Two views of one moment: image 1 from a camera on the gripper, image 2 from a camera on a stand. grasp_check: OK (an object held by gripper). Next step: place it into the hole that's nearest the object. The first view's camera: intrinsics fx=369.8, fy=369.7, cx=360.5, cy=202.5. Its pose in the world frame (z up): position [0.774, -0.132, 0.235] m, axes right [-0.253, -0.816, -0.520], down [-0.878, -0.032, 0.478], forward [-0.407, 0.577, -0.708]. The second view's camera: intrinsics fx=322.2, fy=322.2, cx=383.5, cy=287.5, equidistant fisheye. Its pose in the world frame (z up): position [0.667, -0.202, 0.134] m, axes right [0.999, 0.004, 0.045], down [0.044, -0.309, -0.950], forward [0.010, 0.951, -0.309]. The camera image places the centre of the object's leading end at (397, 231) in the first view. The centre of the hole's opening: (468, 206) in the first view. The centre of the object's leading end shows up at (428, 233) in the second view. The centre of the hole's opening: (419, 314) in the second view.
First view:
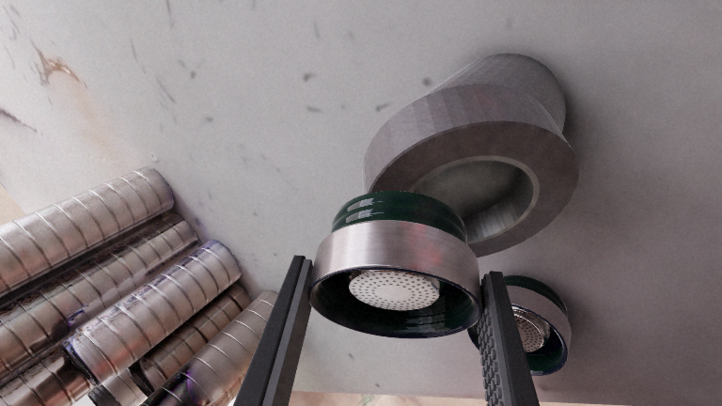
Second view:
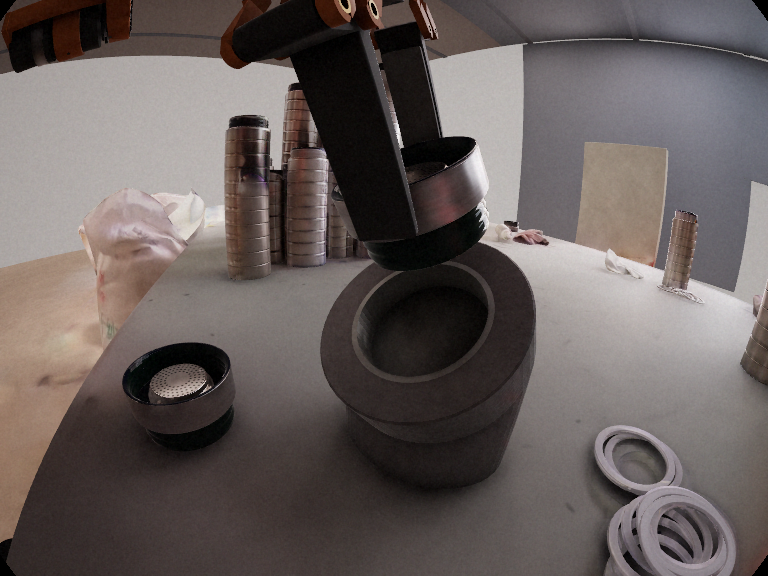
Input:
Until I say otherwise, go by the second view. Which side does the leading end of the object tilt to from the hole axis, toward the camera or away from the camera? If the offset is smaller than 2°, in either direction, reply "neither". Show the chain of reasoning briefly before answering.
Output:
If it were straight, the object would be seen about 53° from end-on
It's seen about 63° from end-on
Its back end leans 63 - 53 = 10° away from the camera, so its leading end points toward the camera
Answer: Toward

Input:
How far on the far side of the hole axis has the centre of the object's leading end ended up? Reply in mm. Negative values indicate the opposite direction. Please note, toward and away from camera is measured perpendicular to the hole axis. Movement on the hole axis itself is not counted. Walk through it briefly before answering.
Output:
The second view: leading end at (428, 233), hole at (419, 314)
The first view: leading end at (397, 231), hole at (468, 206)
Let g be the gap along the axis, d the offset away from the second view's camera, and s the offset to the right in the second view
s ≈ 18.4 mm
In the second view it looks 32.2 mm out along the axis: 0.66 g + 0.75 d - 0.07 s = 32.2
In the first view it looks -32.9 mm across the axis (right is positive): -1.0 d - 0.08 s = -32.9
Solving: g = 15.0 mm, d = 31.4 mm
Answer: 31.4
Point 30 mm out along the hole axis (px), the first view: (484, 258)
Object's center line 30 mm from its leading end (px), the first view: (393, 292)
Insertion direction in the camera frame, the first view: [-0.04, -0.75, 0.66]
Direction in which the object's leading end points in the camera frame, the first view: [0.12, -0.79, 0.61]
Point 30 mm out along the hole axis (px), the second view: (396, 267)
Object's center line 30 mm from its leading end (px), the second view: (407, 177)
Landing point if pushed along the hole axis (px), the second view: (437, 256)
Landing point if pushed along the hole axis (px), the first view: (394, 206)
